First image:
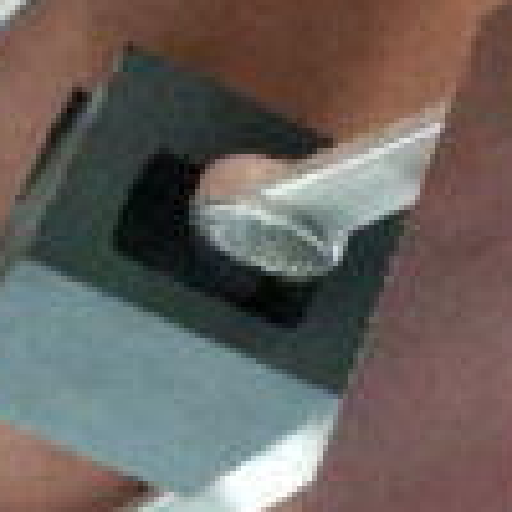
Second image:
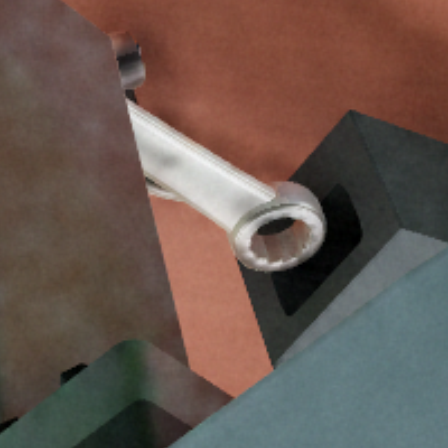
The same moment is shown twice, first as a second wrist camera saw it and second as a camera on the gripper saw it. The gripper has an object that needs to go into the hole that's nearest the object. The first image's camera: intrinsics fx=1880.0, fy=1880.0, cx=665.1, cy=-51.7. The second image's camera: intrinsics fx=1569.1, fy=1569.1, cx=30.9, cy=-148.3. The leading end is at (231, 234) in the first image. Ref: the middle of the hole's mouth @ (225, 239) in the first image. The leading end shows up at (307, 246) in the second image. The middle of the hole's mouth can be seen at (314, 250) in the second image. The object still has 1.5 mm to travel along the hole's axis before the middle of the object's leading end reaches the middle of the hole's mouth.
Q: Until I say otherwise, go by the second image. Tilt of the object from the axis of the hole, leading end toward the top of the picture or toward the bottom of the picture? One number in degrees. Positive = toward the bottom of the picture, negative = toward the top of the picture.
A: 11
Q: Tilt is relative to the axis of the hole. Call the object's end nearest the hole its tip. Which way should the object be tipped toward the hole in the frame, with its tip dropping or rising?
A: rising
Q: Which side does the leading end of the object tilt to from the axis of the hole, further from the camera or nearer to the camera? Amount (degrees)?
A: Further, 7°
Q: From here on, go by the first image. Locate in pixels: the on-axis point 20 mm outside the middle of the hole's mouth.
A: (289, 178)
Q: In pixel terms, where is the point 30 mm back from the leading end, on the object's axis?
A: (404, 162)
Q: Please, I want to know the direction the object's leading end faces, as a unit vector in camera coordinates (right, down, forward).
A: [-0.66, 0.31, 0.68]
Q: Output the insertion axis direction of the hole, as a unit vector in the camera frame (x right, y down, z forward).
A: [-0.47, 0.40, 0.79]
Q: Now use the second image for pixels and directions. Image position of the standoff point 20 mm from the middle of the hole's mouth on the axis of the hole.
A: (210, 218)
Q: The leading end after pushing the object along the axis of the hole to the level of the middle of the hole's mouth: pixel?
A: (314, 248)
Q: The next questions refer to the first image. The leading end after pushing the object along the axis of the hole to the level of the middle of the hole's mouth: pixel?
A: (227, 238)
